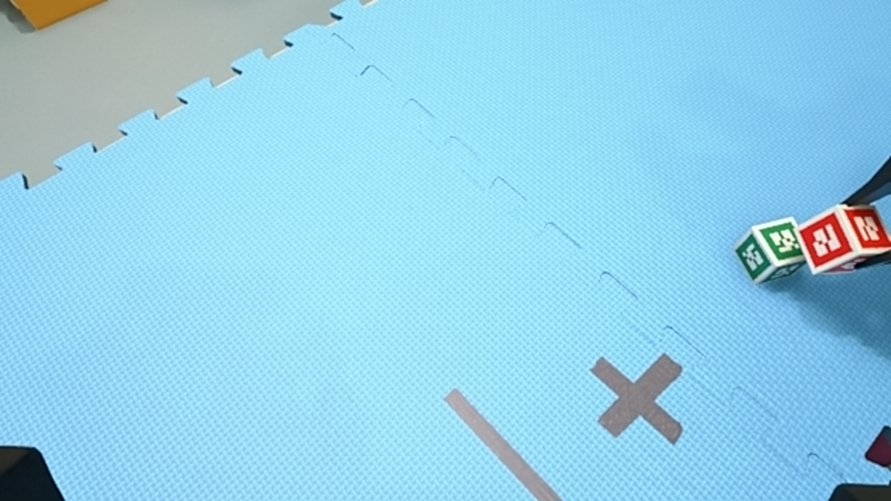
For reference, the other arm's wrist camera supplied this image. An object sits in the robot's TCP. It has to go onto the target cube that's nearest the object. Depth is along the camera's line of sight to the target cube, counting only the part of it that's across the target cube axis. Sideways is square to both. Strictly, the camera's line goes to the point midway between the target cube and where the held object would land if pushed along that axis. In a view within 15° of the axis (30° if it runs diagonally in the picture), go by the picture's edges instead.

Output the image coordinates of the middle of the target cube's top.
x=784, y=240

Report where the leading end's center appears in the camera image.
x=821, y=250

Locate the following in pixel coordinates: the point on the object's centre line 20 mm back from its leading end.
x=848, y=237

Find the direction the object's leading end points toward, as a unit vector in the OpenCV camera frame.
[-0.28, 0.41, 0.87]

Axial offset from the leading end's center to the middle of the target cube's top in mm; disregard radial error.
20 mm

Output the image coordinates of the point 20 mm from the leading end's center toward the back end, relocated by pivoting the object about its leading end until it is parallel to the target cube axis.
x=840, y=235

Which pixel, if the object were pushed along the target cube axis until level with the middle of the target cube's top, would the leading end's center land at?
x=803, y=265

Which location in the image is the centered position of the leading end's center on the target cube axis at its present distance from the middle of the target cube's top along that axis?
x=800, y=225

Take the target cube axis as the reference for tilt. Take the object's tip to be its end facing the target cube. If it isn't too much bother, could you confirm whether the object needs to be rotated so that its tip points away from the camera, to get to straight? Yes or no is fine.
Yes

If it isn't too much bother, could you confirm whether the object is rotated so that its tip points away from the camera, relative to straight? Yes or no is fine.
No

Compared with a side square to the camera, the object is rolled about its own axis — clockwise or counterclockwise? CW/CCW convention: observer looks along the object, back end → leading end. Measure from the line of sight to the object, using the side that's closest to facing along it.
Clockwise

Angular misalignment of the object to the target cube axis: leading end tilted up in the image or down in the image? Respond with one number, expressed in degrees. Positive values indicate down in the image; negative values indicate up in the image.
-12

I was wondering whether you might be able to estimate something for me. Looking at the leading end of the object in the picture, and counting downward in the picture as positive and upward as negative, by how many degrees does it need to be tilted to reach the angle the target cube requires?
+12°

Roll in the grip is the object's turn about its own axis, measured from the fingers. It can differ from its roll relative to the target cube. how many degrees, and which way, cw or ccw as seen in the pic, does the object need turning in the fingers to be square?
8° ccw

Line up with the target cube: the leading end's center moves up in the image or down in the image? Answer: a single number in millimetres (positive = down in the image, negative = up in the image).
-20

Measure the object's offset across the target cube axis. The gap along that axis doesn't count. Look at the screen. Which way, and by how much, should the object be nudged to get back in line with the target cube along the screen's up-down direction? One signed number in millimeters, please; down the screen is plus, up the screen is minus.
-20 mm

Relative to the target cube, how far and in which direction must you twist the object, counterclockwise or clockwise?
Twist it 6° counterclockwise.

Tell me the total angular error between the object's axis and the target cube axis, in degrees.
16
